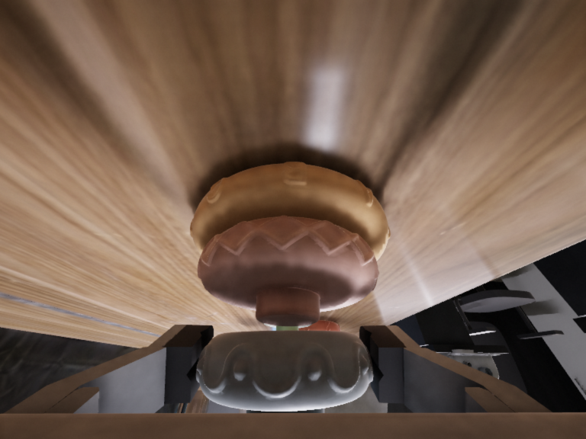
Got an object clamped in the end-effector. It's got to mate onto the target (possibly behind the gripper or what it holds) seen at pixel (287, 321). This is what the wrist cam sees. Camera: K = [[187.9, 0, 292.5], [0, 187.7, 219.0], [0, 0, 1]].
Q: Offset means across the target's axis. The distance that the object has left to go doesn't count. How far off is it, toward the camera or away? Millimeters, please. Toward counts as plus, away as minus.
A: -5 mm
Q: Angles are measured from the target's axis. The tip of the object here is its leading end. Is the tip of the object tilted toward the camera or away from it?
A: toward
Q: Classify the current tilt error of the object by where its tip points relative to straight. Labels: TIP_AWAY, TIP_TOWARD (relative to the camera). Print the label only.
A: TIP_TOWARD
